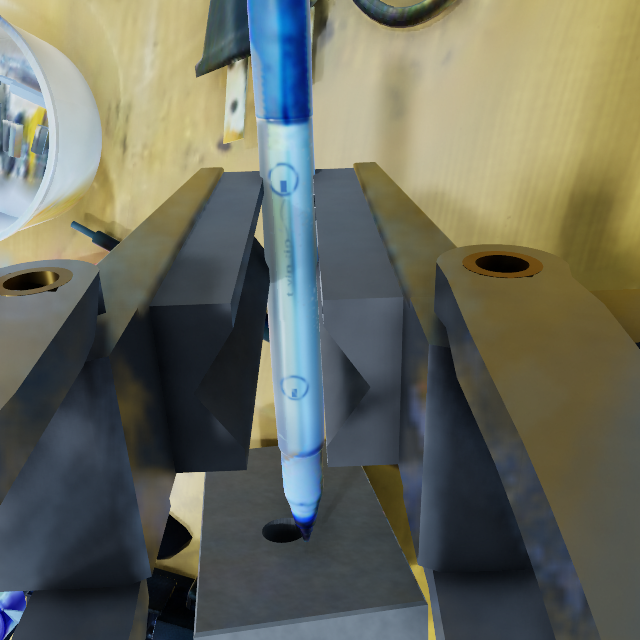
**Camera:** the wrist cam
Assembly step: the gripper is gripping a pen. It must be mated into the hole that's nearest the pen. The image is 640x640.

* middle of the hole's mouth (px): (284, 529)
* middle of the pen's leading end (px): (306, 541)
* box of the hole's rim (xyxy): [261, 517, 306, 542]
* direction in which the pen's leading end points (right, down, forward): [0.03, 0.90, 0.43]
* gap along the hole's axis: 1.7 mm
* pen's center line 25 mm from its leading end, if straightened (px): (301, 443)
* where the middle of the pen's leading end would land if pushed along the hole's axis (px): (306, 547)
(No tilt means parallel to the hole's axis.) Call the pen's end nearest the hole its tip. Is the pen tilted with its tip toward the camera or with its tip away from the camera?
It's tilted 12° with its tip away from the camera.
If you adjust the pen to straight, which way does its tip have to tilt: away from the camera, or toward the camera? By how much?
Toward the camera, 12 degrees
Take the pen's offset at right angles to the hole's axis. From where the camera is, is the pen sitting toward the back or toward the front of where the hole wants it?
front
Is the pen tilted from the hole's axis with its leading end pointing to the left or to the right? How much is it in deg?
0°
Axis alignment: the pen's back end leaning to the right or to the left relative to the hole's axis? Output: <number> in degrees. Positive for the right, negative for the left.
0
